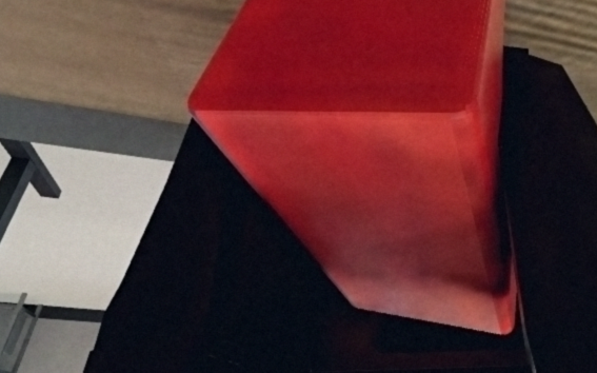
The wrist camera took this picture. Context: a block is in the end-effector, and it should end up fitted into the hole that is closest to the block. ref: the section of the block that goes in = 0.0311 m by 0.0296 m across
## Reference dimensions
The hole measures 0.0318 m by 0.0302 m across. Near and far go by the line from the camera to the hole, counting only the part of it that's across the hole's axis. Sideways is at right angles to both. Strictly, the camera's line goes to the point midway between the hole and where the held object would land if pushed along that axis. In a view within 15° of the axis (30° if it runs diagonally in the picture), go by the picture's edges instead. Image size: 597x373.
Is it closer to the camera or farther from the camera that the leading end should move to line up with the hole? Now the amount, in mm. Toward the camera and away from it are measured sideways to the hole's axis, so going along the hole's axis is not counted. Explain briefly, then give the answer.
Leading end at (438, 247), hole at (447, 267)
Gap along the axis ≈ 1.5 mm
Pushed straight in, it lands at (439, 250)
Its miss has a component of 19.1 px farther from the camera
Scale that way ≈ 4.95 px/mm
Offset = 19.1 / 4.95 = 3.9 mm
Answer: 3.9 mm closer
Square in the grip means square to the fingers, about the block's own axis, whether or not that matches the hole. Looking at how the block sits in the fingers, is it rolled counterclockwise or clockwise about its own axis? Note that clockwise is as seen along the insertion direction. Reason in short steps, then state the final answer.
Across its leading end, its midline runs from (367, 239) to (518, 257)
Square in the fingers, that would run from (365, 254) to (517, 240)
So it's rolled about 13° clockwise
Answer: Clockwise
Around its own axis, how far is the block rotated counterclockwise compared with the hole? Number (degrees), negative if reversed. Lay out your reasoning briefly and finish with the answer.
Across its leading end, its midline runs from (367, 239) to (518, 257)
Matched to the hole, that would run from (365, 254) to (517, 240)
So it's rolled about 13° clockwise
Answer: -13
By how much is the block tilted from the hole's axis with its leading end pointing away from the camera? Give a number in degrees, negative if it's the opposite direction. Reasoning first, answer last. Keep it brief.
If it were straight, the block would be seen about 20° from end-on
It's seen about 26° from end-on
Its rear end leans 26 - 20 = 6° farther from the camera, so its leading end points closer to the camera
Answer: -6
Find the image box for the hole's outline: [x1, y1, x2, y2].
[370, 189, 547, 354]
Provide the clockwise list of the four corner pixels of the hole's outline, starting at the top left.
(371, 205), (516, 189), (547, 348), (370, 354)
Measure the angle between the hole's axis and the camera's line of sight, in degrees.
18
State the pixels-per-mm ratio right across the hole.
5.0
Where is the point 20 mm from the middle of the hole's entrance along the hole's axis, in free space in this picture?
(429, 231)
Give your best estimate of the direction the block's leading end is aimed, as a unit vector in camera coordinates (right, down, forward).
[0.29, 0.62, 0.73]
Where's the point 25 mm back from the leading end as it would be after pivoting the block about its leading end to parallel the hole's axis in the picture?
(413, 196)
